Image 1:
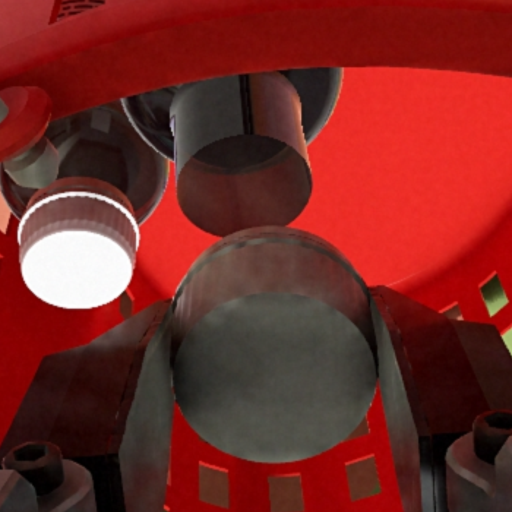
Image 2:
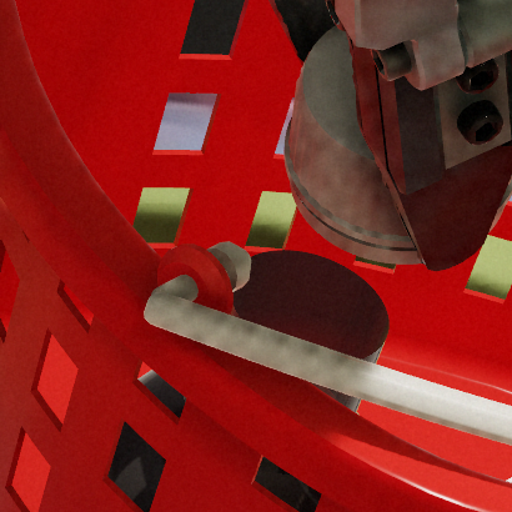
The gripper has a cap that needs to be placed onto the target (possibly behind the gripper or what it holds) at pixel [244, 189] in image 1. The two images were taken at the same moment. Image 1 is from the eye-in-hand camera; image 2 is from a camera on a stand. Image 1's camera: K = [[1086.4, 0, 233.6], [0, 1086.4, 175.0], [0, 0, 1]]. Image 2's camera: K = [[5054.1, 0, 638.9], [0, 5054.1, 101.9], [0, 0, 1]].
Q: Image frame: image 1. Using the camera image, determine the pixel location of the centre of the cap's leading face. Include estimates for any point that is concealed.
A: (271, 309)

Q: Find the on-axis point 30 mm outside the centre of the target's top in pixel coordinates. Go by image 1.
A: (262, 328)

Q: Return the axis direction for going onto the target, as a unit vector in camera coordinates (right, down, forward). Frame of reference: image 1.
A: [-0.07, -0.63, 0.77]

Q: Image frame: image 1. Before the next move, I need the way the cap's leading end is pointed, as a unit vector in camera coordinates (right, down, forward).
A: [0.01, -0.40, 0.92]

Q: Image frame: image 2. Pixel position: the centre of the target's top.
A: (309, 305)

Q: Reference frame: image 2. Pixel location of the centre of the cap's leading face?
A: (398, 182)

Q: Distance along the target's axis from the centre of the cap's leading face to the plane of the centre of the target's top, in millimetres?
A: 18.7 mm

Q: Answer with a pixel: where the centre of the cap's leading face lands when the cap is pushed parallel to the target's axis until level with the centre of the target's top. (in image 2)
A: (356, 288)

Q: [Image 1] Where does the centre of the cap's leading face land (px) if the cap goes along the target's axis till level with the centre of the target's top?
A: (260, 226)

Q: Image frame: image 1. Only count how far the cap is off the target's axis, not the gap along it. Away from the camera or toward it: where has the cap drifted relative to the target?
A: Away from it

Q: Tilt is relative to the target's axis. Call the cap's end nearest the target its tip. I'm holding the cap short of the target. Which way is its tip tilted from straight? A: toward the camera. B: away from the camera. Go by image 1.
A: B

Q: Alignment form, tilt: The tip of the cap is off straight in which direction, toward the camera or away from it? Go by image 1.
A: The tip is off straight by 16° away from the camera.

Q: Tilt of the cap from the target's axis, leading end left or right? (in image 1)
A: Right

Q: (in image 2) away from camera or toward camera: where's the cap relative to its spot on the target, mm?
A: away from camera, 7.0 mm
